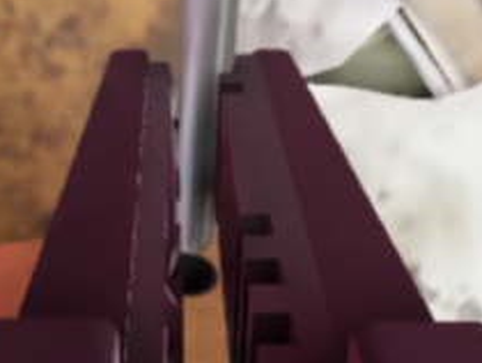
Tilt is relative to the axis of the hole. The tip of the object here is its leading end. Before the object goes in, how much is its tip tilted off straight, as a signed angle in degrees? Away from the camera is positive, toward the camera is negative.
+3°
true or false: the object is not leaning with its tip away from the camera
false
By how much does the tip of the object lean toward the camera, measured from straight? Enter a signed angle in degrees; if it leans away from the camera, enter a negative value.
-3°
